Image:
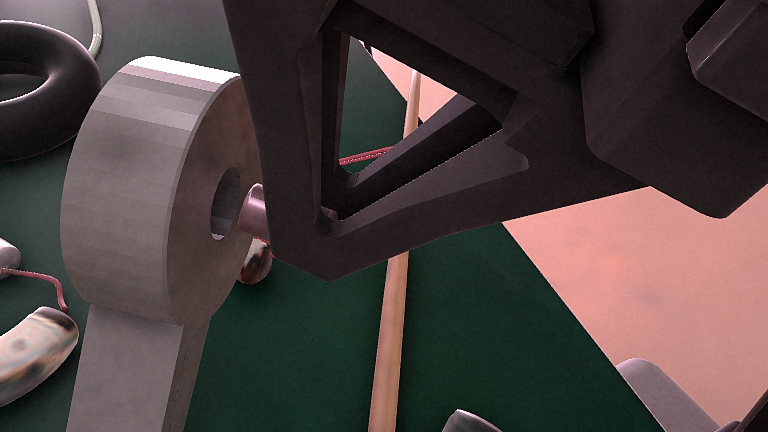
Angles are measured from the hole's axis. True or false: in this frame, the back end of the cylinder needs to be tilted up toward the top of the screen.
True
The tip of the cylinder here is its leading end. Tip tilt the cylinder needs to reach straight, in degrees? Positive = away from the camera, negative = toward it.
+6°
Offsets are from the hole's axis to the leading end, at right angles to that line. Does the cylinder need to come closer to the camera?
Yes.
